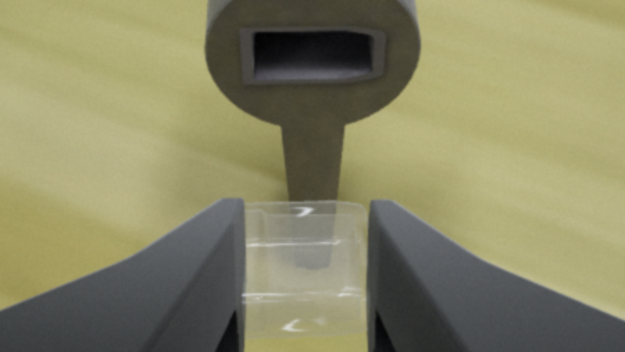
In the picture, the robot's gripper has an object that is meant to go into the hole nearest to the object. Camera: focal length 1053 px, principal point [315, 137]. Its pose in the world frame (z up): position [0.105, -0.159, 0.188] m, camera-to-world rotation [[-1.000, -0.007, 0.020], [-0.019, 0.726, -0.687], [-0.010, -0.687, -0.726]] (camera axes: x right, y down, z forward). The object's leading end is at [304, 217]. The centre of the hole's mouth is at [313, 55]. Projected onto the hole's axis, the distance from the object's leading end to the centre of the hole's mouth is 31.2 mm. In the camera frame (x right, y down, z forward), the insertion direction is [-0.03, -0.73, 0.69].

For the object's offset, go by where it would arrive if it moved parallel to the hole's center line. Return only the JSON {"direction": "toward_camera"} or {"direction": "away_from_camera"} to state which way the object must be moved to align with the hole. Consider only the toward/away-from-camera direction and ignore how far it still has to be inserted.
{"direction": "away_from_camera"}
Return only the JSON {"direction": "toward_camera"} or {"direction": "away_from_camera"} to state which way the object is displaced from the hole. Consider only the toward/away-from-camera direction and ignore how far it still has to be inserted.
{"direction": "toward_camera"}
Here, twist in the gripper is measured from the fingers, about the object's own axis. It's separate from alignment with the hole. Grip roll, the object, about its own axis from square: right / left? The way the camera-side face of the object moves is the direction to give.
Left
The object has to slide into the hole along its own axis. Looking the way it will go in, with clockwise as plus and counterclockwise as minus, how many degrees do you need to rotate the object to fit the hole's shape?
+2°
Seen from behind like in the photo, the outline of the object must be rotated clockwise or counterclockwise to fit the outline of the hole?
clockwise
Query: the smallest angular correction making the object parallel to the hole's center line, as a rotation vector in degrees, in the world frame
[-5, 0, 1]
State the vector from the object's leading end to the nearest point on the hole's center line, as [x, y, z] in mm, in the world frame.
[-2.0, -0.1, -0.7]
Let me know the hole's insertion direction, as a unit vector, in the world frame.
[0.05, -1.00, 0.00]
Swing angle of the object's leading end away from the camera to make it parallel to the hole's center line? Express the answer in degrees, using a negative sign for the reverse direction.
-5
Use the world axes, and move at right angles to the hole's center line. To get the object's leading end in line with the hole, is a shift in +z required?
No
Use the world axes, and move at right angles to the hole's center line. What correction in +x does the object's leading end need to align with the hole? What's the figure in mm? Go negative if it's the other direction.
-2.0
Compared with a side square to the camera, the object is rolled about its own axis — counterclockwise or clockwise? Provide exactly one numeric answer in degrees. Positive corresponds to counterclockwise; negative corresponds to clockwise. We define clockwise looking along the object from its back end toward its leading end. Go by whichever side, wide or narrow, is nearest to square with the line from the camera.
2
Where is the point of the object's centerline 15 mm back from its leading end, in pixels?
[304, 310]
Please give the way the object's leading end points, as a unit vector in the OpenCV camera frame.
[-0.01, -0.67, 0.74]
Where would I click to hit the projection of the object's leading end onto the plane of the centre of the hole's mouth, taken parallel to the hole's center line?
[299, 52]
